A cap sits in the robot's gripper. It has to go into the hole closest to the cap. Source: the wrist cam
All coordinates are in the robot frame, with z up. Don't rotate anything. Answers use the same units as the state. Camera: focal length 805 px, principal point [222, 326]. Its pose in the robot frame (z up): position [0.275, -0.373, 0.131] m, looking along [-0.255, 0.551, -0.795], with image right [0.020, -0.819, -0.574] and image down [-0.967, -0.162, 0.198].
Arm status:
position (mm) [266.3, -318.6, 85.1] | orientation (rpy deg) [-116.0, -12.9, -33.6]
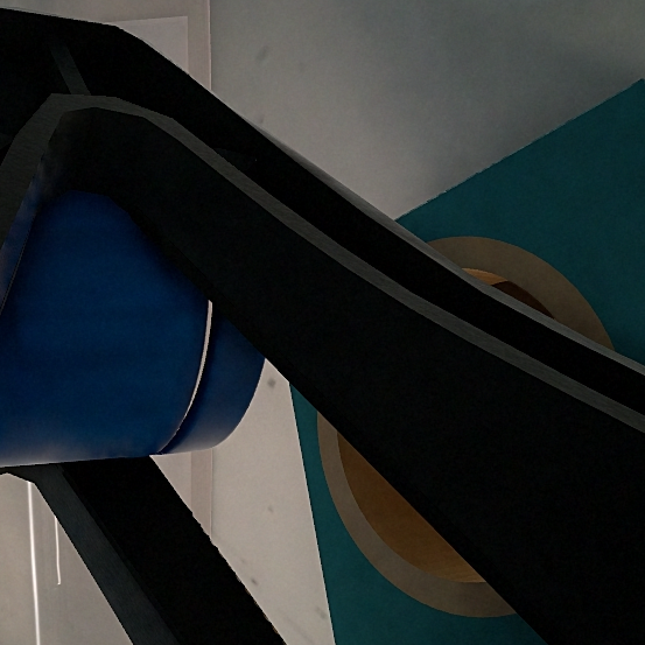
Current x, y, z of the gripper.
[266.3, -318.6, 85.1]
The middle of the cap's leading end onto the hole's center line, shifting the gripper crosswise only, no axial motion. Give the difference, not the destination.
[-10.7, -7.6, 5.0]
